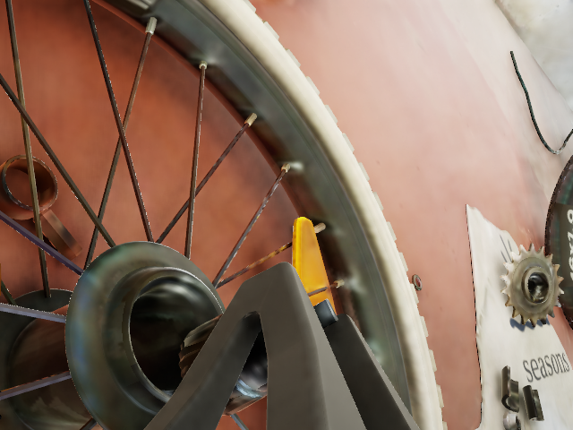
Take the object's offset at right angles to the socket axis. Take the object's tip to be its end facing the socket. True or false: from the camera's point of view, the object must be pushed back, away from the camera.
True
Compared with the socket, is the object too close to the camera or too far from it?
Too close
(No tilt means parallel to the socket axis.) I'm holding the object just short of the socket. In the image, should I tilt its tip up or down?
Up
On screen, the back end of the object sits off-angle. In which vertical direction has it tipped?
Up
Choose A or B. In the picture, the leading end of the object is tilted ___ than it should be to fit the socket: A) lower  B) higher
A
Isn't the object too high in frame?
No
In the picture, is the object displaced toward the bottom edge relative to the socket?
Yes
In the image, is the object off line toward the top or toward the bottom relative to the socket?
Toward the bottom
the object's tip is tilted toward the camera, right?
yes
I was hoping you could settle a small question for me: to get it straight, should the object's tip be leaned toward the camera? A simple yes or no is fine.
No
